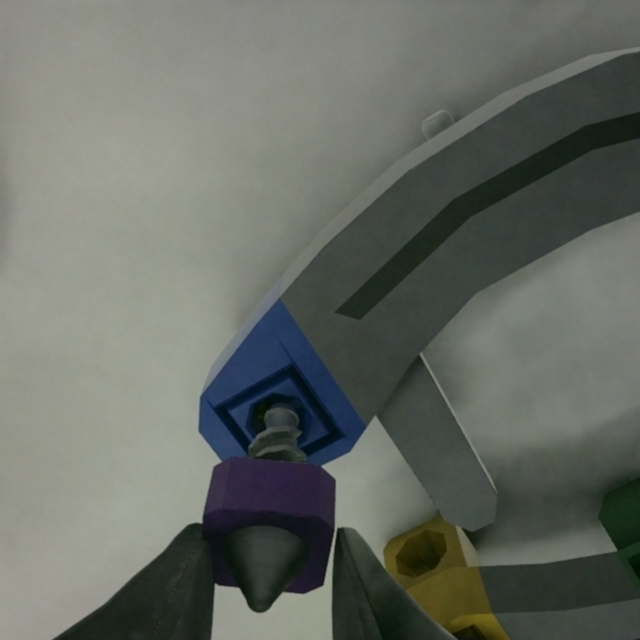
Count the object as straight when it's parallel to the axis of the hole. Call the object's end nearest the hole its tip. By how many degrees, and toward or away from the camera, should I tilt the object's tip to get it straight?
14 degrees, away from the camera.
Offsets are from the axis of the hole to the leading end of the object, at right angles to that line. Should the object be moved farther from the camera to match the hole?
Yes
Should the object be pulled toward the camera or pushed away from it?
pushed
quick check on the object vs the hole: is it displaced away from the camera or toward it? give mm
toward the camera, 3.6 mm
